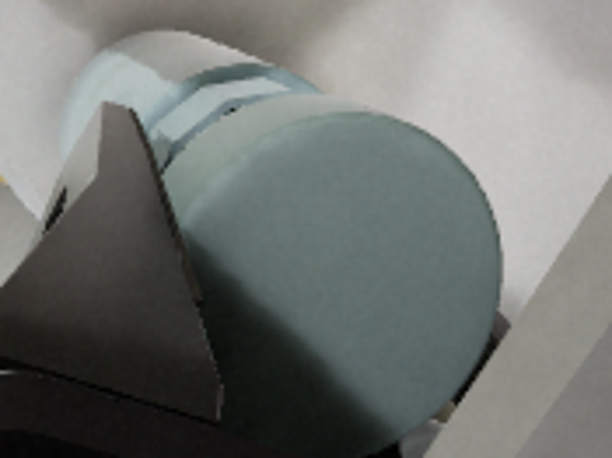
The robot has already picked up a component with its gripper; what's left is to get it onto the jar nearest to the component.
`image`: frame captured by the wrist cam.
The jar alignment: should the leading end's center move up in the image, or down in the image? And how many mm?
Down, 0.5 mm
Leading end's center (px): (295, 259)
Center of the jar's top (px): (271, 215)
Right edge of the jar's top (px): (387, 205)
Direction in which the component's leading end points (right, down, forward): [-0.33, -0.32, 0.89]
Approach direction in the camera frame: [-0.34, -0.32, 0.89]
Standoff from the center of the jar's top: 23.2 mm
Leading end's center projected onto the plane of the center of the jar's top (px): (240, 214)
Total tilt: 0 degrees
